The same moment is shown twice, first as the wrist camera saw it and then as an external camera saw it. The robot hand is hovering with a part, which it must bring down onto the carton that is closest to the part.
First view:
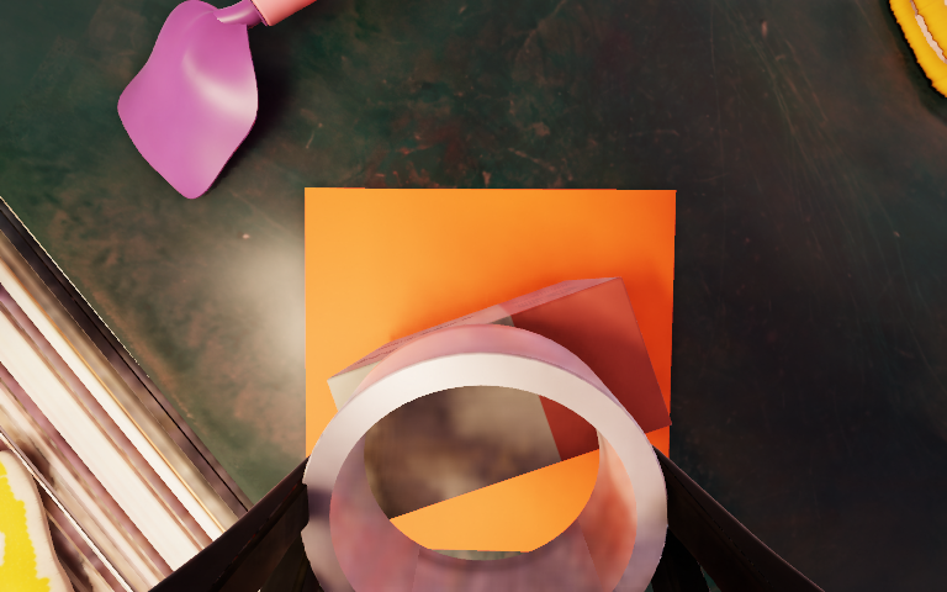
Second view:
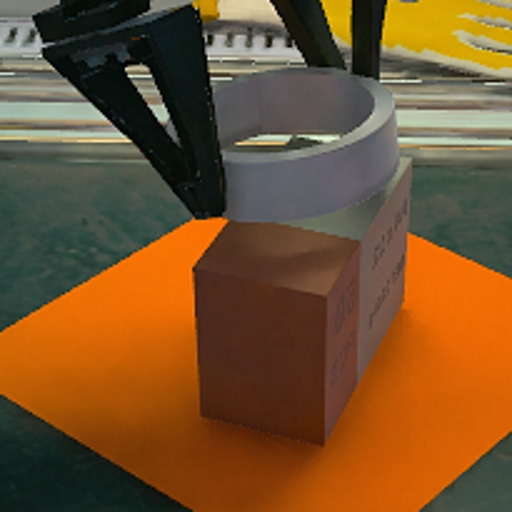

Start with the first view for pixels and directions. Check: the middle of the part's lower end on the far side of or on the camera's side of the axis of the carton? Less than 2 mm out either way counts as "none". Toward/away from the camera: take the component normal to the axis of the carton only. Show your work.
The first view: leading end at (481, 461), carton at (498, 402)
The second view: leading end at (287, 170), carton at (308, 209)
Let g be the gap along the axis, d the offset away from the first view's camera, and s the offset to the right in the first view
s ≈ -6.7 mm
In the first view it looks 16.2 mm out along the axis: 0.34 g + 0.94 d + 0.08 s = 16.2
In the second view it looks 14.9 mm out along the axis: 0.85 g + 0.3 d - 0.43 s = 14.9
Solving: g = 9.0 mm, d = 14.5 mm
So: far side
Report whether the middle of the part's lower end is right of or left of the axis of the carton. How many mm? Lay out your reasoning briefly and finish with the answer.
Leading end at (481, 461), carton at (498, 402)
Gap along the axis ≈ 8.9 mm
Pushed straight on, it lands at (481, 446)
Its miss has a component of 20.1 px left
Scale that way ≈ 3.01 px/mm
Offset = 20.1 / 3.01 = 6.7 mm
So: left, 6.7 mm
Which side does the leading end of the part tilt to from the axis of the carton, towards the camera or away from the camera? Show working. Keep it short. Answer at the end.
Leading end at (481, 461)
20 mm back along its center line: (482, 514)
If it were straight, that would be at (481, 503)
The difference has a component of 11.6 px away from the camera
At about 3.99 px/mm, that's 11.6 / 3.99 = 2.9 mm
Its back end leans asin(2.9 / 20) = 8° that way, so its leading end points towards the camera
So: towards
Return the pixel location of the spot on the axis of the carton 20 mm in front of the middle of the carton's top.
(502, 428)
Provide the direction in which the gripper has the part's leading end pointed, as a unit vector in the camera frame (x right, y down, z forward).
[0.01, -0.17, 0.98]
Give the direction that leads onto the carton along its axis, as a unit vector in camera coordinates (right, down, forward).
[0.02, -0.03, 1.00]
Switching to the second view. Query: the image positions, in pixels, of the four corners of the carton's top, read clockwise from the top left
(291, 133), (413, 157), (327, 297), (190, 266)
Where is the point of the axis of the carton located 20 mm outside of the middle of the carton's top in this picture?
(308, 163)
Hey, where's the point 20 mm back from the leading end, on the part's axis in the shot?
(281, 121)
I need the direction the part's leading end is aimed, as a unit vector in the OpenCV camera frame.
[0.09, 0.80, 0.59]
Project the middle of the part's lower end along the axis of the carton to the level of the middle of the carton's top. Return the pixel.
(287, 190)
